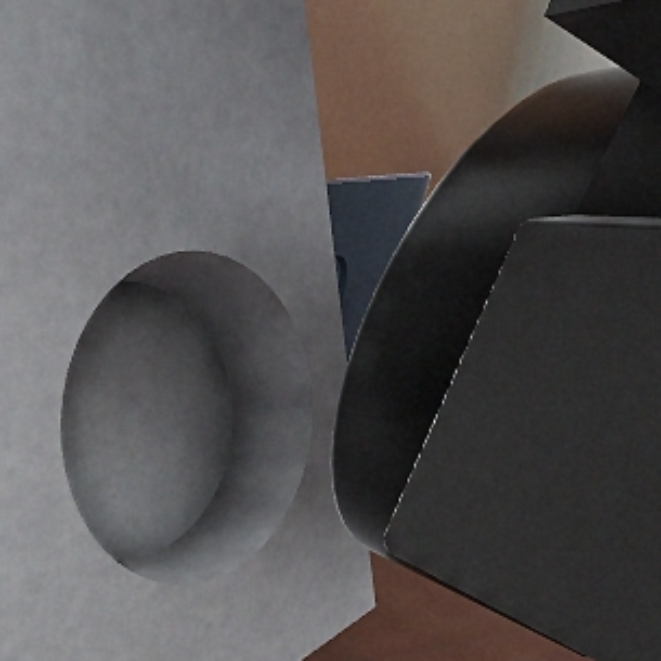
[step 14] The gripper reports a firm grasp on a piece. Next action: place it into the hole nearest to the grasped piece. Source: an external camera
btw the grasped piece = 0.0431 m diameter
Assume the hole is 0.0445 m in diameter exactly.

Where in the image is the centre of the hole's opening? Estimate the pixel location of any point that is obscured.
[203, 425]
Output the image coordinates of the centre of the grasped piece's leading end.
[485, 354]
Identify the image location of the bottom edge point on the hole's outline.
[204, 582]
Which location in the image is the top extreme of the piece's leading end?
[601, 79]
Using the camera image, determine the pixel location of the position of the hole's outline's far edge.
[312, 416]
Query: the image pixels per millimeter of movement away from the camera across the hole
5.6
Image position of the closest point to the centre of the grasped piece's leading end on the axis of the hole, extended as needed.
[421, 424]
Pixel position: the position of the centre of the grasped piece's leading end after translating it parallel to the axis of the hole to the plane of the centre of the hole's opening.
[257, 377]
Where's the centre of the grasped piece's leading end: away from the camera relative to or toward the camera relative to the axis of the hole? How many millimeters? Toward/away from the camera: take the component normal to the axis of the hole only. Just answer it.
away, 10.1 mm
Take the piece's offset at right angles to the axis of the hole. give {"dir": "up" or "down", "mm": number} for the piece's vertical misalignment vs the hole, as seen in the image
{"dir": "up", "mm": 6.1}
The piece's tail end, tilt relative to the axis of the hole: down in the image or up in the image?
down
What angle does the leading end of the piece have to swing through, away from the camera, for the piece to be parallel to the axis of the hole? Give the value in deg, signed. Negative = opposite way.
0
